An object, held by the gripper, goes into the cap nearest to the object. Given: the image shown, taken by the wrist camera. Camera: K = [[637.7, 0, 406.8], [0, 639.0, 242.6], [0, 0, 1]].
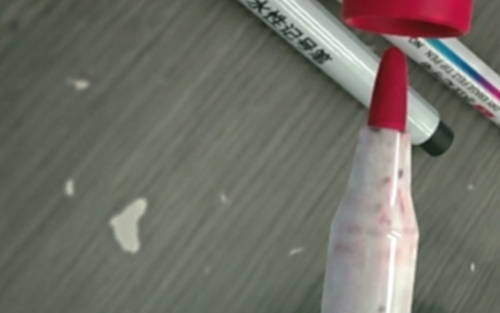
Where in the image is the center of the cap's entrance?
(404, 28)
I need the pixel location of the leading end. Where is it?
(395, 47)
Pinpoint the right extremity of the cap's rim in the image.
(458, 33)
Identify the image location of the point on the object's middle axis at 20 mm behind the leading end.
(370, 270)
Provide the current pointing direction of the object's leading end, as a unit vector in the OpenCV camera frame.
[0.12, -0.98, -0.17]
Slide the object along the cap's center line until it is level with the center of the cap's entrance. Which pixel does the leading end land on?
(396, 30)
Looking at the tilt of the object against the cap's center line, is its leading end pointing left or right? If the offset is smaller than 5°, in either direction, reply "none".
none
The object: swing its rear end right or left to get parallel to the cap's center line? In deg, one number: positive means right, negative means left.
1
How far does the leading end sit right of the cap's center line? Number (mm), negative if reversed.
-1
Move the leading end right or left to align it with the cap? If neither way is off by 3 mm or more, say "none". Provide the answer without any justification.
none
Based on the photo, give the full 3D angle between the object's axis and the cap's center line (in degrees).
1°
